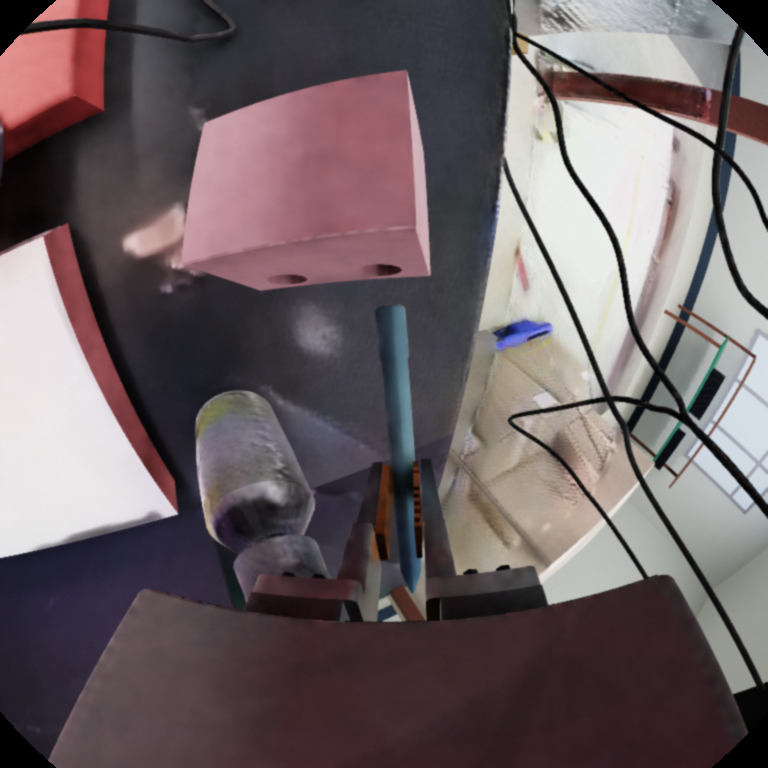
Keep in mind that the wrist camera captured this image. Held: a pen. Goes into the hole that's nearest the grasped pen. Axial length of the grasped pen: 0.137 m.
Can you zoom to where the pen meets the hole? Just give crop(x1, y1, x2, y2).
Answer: crop(280, 230, 500, 450)
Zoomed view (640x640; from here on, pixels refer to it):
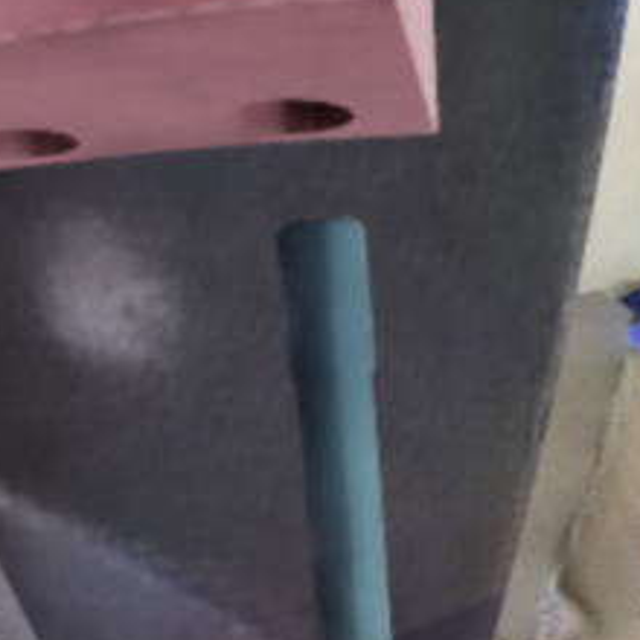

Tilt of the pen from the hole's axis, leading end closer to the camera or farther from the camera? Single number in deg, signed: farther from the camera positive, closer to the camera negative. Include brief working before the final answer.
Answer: If it were straight, the pen would be seen about 81° from end-on
It's seen about 90° from end-on
Its tail end leans 90 - 81 = 9° farther from the camera, so its leading end points closer to the camera
Answer: -9

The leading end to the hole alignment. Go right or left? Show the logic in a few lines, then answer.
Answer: Leading end at [318, 219], hole at [288, 117]
Gap along the axis ≈ 10.8 mm
Pushed straight in, it lands at [316, 135]
Its miss has a component of 28.5 px right
Scale that way ≈ 8.21 px/mm
Offset = 28.5 / 8.21 = 3.5 mm
Answer: Left

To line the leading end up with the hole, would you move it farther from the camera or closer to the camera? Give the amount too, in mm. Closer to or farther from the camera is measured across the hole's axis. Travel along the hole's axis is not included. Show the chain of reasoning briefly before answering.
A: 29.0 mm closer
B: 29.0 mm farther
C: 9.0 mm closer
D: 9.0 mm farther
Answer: Leading end at [318, 219], hole at [288, 117]
Gap along the axis ≈ 10.8 mm
Pushed straight in, it lands at [316, 135]
Its miss has a component of 18.3 px farther from the camera
Scale that way ≈ 2.04 px/mm
Offset = 18.3 / 2.04 = 9.0 mm
Answer: C

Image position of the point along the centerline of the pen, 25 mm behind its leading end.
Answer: [335, 414]

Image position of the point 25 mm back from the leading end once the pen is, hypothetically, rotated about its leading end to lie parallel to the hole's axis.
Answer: [322, 418]

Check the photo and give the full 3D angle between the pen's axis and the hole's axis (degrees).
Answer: 10

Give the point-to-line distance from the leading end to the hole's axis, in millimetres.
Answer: 9.6
